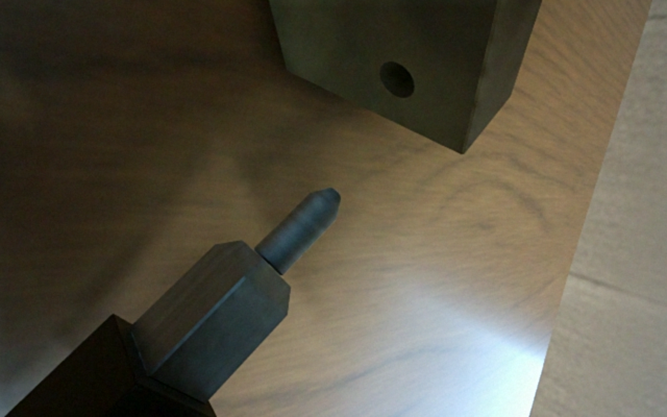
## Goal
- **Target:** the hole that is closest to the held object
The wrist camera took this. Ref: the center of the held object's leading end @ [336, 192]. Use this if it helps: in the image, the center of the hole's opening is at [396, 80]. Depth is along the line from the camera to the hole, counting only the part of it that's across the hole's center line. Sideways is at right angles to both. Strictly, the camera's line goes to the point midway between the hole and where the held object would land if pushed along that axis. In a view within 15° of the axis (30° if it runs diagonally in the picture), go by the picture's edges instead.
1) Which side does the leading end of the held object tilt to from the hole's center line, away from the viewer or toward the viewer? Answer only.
toward
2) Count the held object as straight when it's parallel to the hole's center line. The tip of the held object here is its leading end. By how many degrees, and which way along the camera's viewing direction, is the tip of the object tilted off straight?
8.2° toward the camera
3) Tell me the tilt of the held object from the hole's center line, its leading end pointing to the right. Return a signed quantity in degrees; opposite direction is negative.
1.0
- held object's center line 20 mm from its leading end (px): [235, 295]
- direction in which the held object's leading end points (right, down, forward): [0.68, -0.70, 0.22]
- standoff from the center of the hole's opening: 22.1 mm
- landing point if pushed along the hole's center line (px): [421, 100]
